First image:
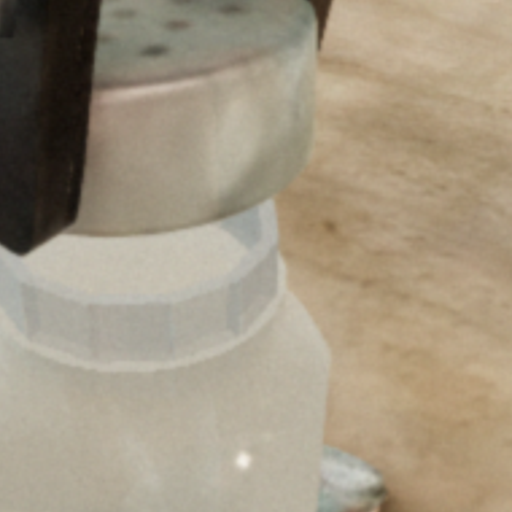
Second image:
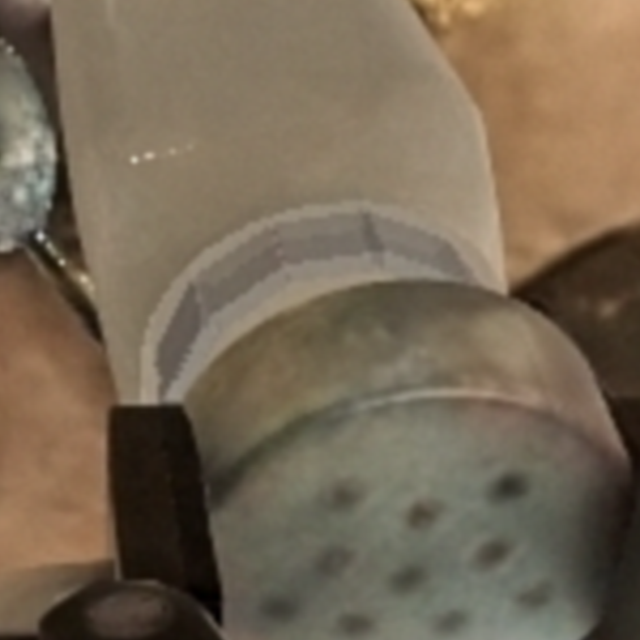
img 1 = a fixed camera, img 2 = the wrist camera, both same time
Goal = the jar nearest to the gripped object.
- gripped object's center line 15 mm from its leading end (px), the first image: (127, 26)
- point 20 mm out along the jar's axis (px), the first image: (127, 66)
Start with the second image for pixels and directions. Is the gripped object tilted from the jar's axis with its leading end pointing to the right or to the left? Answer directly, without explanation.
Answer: right
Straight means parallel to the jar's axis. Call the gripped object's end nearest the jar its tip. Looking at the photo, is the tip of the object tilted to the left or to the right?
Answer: To the right.
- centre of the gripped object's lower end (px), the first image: (140, 154)
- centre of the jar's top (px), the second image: (345, 413)
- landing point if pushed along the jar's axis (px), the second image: (359, 392)
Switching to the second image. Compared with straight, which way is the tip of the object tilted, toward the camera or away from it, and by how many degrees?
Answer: Toward the camera, 4°
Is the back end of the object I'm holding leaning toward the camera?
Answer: No.
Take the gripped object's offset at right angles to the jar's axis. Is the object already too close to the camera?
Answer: Yes
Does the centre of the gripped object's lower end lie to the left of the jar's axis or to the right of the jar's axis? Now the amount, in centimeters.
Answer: right, 0.20 cm
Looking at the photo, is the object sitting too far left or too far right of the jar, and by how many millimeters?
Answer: Too far right, 2.0 mm
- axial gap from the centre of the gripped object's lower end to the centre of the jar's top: 1.03 cm
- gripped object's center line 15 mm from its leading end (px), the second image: (410, 565)
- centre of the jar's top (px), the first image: (134, 219)
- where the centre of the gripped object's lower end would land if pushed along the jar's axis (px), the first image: (142, 230)
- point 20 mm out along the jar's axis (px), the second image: (386, 538)
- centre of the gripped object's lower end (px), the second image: (381, 453)
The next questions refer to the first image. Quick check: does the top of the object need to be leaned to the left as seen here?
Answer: No.
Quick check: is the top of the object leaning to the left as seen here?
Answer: Yes.
